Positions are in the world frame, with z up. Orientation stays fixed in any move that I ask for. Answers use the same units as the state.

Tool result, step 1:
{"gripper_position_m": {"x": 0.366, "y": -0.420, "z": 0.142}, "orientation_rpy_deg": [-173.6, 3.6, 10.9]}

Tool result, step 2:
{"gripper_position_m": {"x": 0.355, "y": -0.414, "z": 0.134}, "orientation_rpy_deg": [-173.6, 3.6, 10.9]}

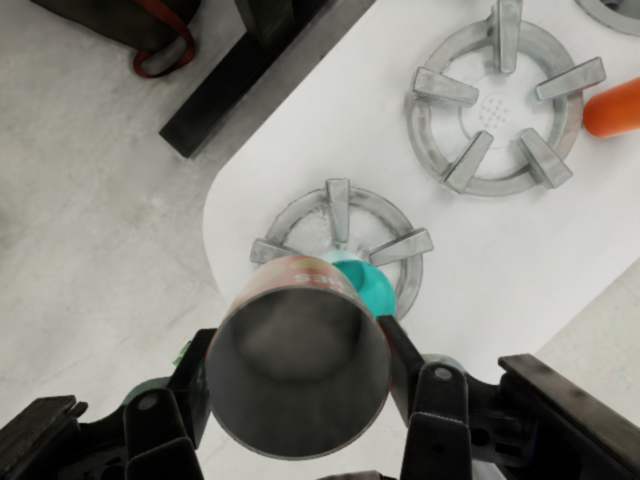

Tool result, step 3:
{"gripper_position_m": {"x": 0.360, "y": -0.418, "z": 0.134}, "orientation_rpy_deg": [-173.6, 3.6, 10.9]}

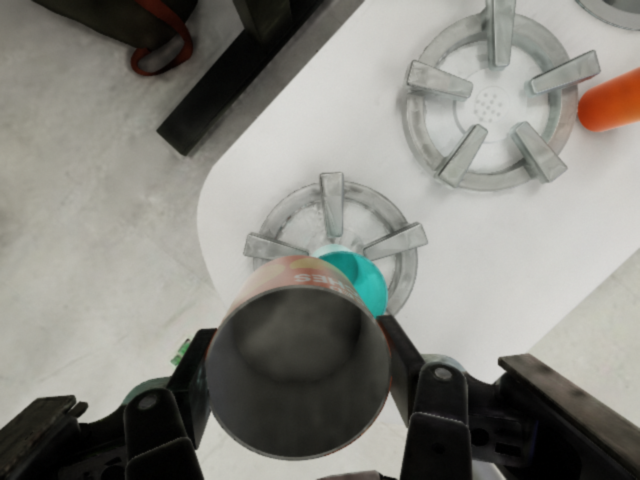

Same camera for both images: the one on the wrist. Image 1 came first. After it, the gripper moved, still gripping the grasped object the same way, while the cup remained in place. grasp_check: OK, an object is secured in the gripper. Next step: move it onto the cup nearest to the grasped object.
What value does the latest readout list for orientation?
[-173.6, 3.6, 10.9]

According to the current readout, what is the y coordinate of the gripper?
-0.418 m

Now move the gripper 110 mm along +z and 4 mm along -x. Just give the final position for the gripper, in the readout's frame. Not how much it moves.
{"x": 0.356, "y": -0.418, "z": 0.244}

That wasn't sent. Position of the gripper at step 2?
{"x": 0.355, "y": -0.414, "z": 0.134}
